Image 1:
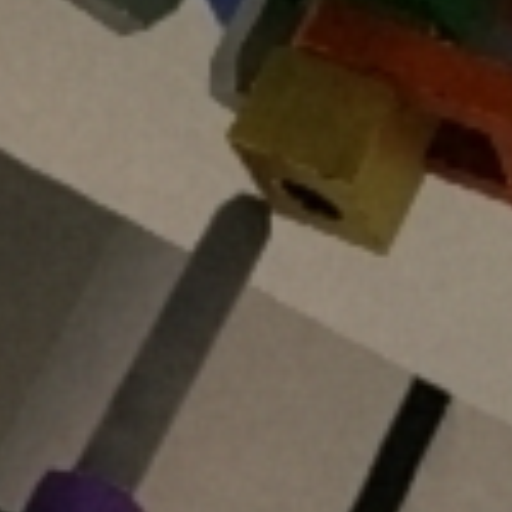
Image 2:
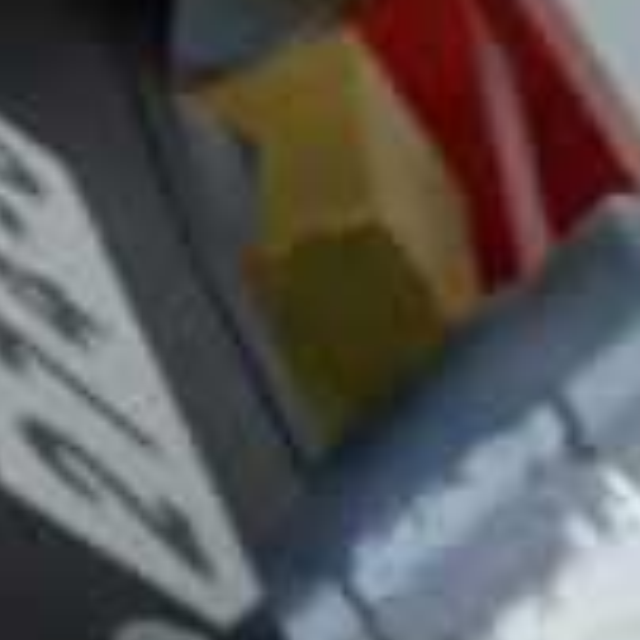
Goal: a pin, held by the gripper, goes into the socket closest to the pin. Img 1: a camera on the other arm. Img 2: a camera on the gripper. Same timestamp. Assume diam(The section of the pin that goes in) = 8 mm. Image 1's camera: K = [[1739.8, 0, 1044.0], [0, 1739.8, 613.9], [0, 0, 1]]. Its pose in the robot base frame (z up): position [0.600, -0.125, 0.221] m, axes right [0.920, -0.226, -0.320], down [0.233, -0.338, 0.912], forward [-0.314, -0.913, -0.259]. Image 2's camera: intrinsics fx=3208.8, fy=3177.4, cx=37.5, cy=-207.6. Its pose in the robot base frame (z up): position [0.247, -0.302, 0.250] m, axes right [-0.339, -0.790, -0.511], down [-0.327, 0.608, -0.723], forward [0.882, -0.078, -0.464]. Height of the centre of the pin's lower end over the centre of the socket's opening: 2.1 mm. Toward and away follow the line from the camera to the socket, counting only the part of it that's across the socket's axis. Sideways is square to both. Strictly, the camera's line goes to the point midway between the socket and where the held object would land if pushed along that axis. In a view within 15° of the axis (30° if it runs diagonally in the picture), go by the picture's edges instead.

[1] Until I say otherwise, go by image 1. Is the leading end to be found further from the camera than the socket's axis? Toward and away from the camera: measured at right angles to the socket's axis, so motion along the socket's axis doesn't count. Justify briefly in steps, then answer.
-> Image 1: leading end at (254, 203), socket at (308, 199)
Image 2: leading end at (235, 230), socket at (189, 190)
Let g be the gap along the axis, d the offset away from image 1's camera, and s the offset to the right in image 1
s ≈ -6.0 mm
In image 1 it looks 4.1 mm out along the axis: 0.95 g + 0.31 d = 4.1
In image 2 it looks 0.7 mm across the axis (right is positive): 0.72 d + 0.69 s = 0.7
Solving: g = 2.1 mm, d = 6.7 mm
=> yes
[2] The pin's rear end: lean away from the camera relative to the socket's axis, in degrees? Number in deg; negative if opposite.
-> -16
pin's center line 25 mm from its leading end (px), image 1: (182, 336)
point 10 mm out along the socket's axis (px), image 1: (278, 259)
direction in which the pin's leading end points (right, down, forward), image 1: [0.18, -0.85, 0.49]
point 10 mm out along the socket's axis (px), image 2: (107, 80)
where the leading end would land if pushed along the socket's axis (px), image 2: (252, 253)
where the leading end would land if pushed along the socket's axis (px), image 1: (260, 190)
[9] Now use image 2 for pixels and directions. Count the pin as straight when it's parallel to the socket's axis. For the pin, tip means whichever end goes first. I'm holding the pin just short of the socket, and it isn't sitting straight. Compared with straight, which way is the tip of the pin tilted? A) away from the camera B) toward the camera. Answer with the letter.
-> B
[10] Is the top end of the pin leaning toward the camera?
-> No
